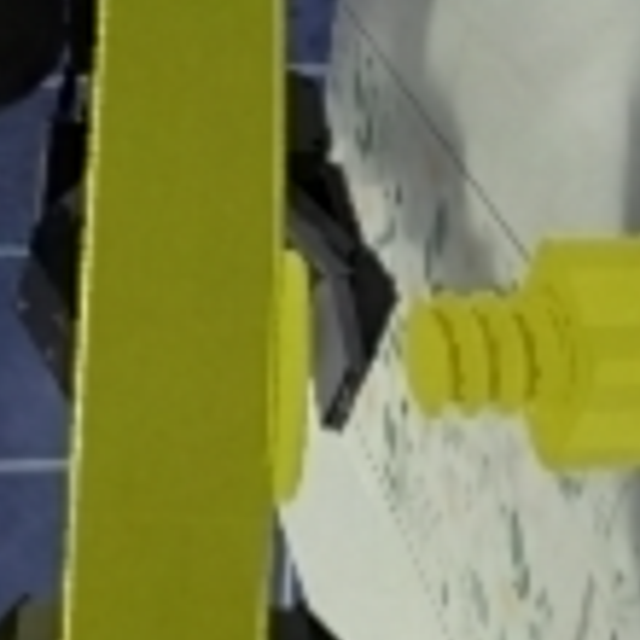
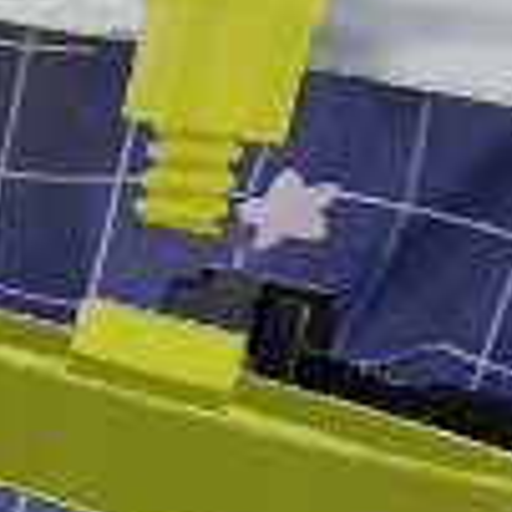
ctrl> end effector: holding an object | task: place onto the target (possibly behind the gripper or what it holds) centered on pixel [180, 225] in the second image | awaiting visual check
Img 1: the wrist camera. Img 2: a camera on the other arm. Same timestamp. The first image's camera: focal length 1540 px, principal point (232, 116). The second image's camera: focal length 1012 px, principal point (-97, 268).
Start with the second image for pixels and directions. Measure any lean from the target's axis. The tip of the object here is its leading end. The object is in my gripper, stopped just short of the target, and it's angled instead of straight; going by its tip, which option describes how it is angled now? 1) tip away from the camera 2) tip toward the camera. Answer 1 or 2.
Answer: 1
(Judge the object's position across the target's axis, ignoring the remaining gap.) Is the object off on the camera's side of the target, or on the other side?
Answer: the other side
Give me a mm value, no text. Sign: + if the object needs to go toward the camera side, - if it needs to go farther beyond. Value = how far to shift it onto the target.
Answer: 5.7
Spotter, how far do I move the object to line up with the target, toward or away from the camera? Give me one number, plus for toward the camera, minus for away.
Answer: +5.7 mm
